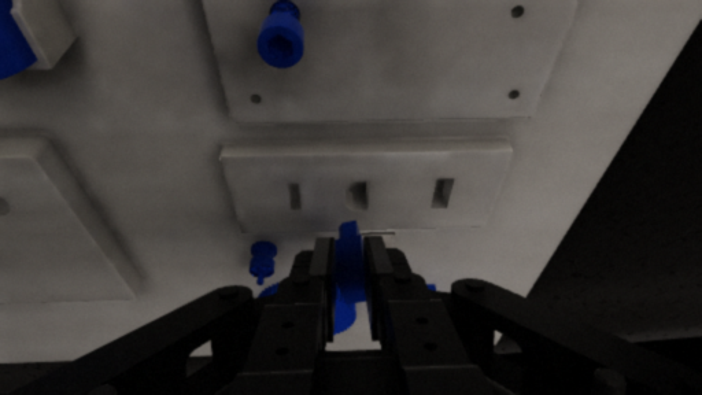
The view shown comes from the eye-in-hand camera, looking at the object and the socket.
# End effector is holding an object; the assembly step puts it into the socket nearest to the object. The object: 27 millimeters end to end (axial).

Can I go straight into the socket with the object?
No. Tilt the object's tail end 5 degrees farther from the camera, pivoting on its leading end. Move the object 3.4 mm right and 7.4 mm closer to the camera. Then slide it straight in.
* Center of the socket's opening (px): [357, 197]
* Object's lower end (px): [351, 235]
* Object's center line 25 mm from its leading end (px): [354, 283]
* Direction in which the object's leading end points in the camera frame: [-0.04, -0.68, 0.74]
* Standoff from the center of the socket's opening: 14.9 mm
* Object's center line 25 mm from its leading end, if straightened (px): [354, 286]
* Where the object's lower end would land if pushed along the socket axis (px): [350, 208]
